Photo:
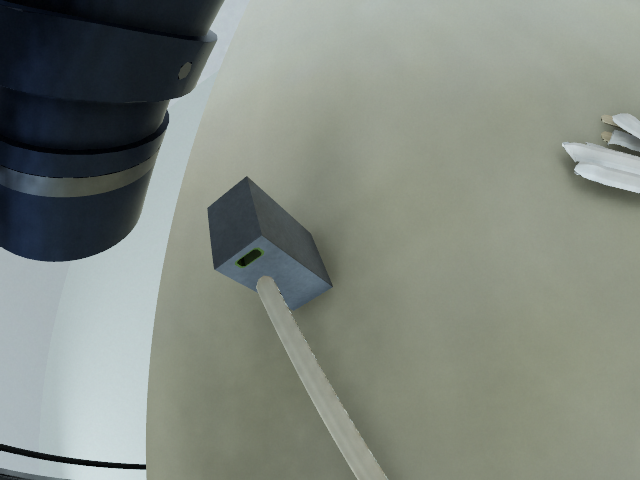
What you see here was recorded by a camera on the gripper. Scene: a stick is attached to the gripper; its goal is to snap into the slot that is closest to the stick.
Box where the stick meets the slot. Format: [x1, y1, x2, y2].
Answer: [190, 210, 350, 370]
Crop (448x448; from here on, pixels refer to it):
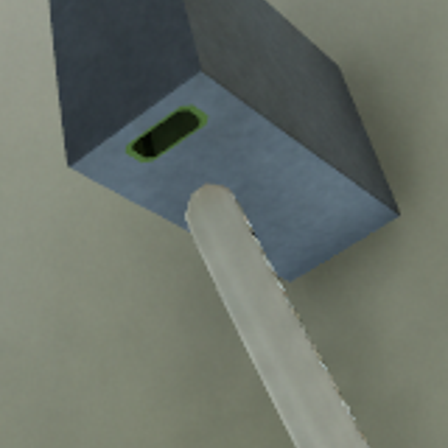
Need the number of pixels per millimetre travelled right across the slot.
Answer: 7.4
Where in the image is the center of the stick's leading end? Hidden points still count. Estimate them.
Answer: (201, 191)
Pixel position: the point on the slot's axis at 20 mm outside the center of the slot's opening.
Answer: (196, 259)
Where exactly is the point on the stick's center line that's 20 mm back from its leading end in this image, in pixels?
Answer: (265, 320)
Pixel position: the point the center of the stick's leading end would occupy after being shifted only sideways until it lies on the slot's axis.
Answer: (181, 198)
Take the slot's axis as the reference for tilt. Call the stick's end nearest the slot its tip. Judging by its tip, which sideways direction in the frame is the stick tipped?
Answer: Left
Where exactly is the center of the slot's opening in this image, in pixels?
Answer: (166, 134)
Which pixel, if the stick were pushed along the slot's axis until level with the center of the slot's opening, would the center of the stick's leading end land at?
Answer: (185, 127)
